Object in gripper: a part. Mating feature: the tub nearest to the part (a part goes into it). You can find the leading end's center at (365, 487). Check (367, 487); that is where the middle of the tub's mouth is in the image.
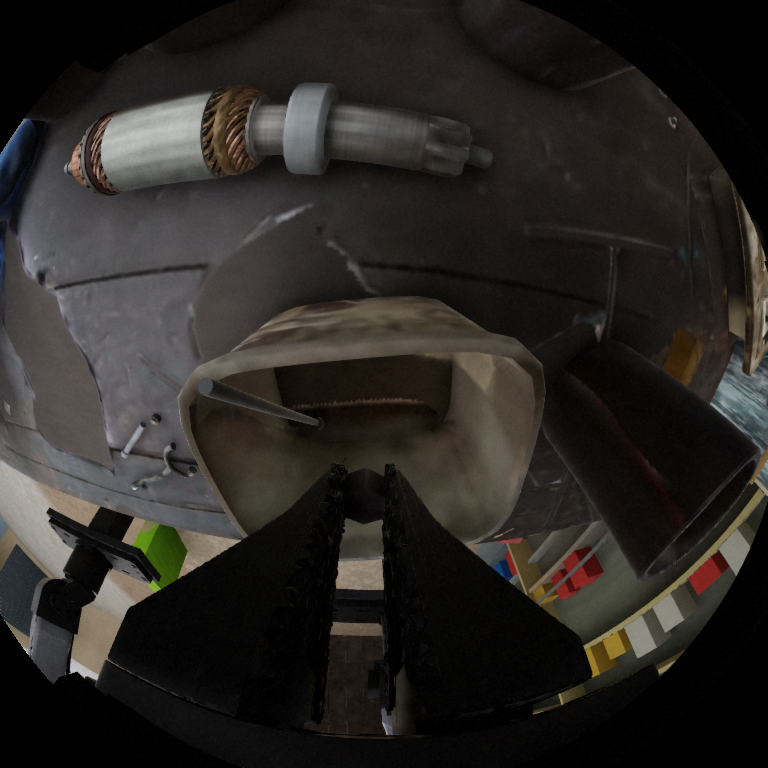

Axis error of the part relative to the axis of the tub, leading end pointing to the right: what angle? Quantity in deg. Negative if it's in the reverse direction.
3.9

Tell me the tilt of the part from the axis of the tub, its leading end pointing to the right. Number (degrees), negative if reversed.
3.9

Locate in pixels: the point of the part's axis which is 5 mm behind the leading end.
(364, 498)

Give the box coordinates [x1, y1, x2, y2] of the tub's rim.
[170, 345, 546, 556]

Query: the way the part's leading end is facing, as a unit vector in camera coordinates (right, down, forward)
[0.00, -0.46, 0.89]

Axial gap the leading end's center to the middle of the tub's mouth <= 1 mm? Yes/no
Yes

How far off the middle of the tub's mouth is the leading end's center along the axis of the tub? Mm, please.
0.8 mm

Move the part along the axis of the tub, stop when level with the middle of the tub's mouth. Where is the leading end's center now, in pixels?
(364, 485)

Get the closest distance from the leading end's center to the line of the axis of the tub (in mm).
1.4
